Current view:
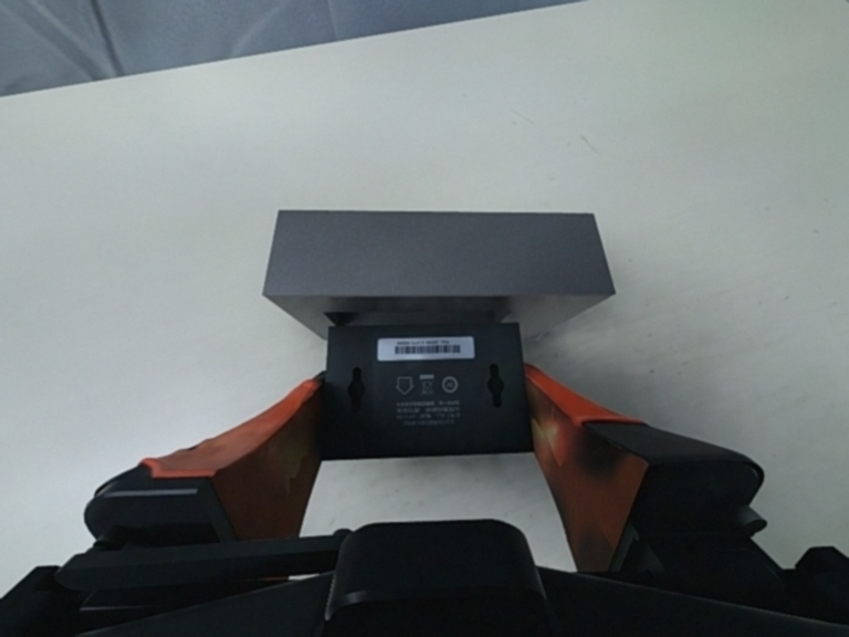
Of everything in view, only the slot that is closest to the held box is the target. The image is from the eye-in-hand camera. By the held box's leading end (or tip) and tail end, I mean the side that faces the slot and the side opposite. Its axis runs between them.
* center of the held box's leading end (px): (424, 329)
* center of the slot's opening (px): (418, 320)
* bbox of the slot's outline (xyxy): [322, 311, 511, 327]
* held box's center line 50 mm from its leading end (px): (427, 444)
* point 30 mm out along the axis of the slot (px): (419, 384)
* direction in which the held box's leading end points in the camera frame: [-0.03, -0.97, 0.25]
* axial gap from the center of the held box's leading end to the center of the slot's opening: 5 mm
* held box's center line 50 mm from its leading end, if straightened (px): (426, 446)
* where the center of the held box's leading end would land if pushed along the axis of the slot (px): (424, 319)
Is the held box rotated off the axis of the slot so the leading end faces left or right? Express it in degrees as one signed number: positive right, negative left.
0
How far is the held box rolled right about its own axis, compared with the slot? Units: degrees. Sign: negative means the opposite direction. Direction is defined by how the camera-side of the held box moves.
0
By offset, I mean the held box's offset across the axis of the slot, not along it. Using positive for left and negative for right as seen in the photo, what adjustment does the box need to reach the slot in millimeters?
+3 mm
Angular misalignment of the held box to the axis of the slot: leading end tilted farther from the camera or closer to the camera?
closer
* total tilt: 4 deg
